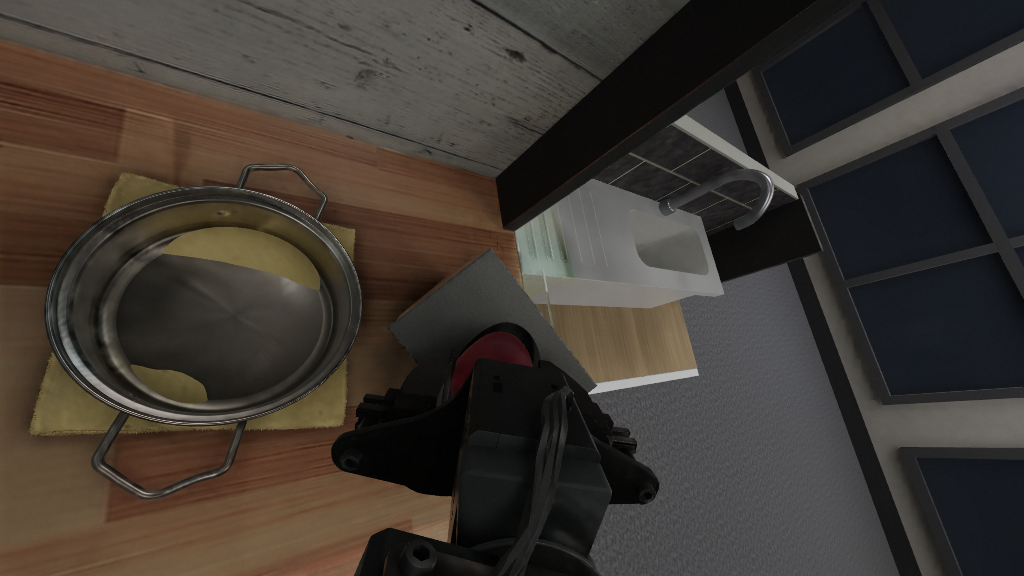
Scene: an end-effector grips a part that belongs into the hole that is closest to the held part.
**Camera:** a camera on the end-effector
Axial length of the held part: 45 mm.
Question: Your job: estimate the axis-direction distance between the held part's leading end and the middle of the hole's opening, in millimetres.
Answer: 2.2 mm
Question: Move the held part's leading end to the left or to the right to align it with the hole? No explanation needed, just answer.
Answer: right
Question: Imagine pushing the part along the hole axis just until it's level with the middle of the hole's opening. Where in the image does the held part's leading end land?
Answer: (494, 372)
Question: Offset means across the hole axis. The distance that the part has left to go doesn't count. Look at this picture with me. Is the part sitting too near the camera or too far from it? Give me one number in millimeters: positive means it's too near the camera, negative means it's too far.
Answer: -2.5 mm
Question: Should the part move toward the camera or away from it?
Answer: toward
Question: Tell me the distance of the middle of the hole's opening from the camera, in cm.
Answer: 19.7 cm
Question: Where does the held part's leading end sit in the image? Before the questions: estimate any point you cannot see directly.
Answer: (494, 373)
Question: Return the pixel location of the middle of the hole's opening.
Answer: (500, 366)
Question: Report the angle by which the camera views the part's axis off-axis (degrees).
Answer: 18°
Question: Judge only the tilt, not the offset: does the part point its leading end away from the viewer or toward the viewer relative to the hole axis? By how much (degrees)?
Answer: away, 1°
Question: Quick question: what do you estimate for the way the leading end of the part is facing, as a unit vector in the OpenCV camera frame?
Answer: [-0.08, -0.09, 0.99]
